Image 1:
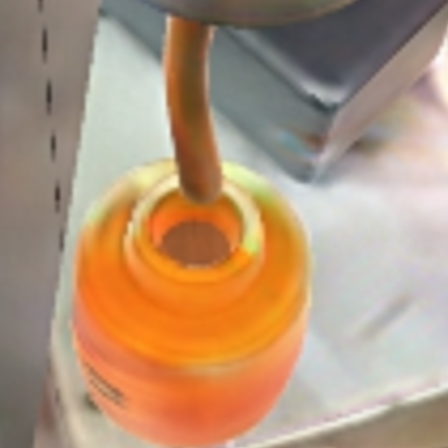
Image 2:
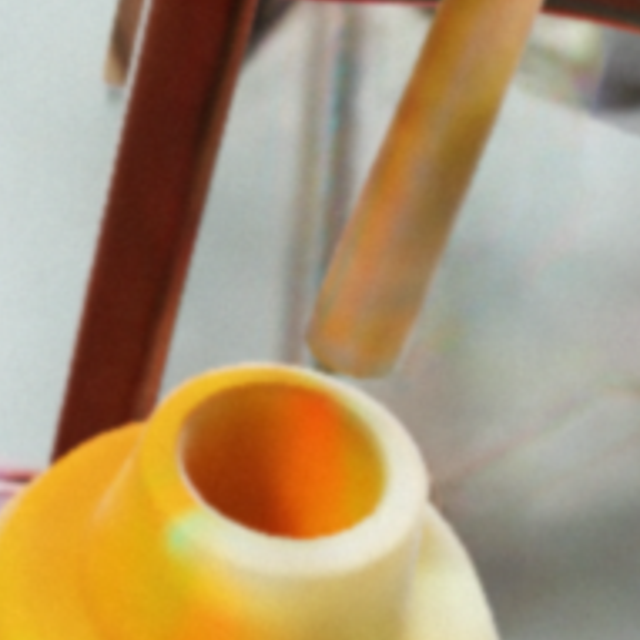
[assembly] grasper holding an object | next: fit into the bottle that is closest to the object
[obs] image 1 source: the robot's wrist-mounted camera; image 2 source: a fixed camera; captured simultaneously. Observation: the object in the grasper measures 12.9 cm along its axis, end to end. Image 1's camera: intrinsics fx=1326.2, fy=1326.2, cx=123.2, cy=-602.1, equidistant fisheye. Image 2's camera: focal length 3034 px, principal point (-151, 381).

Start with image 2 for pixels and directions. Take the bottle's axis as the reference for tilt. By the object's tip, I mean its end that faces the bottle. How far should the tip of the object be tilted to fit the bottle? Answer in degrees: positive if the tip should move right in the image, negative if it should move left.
+2°
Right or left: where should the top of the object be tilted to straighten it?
left
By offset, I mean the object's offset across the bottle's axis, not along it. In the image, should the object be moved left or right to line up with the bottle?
Left
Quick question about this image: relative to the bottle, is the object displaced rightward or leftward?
It's displaced rightward.
